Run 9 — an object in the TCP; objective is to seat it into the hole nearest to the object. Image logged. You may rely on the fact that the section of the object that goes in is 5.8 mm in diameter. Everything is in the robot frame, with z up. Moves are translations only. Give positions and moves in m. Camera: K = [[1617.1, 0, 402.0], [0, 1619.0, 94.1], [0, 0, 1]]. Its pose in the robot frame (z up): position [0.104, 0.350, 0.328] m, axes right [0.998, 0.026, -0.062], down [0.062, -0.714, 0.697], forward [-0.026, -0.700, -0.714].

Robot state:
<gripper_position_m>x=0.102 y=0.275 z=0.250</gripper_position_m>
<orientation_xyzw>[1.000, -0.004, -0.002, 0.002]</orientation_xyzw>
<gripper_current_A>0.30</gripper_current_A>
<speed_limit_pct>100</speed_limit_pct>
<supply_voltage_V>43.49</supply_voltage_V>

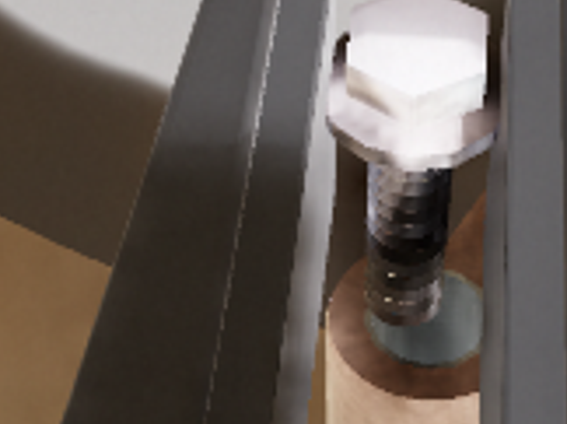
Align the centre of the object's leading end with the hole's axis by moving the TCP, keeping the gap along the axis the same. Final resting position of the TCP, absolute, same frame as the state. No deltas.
x=0.104 y=0.275 z=0.249
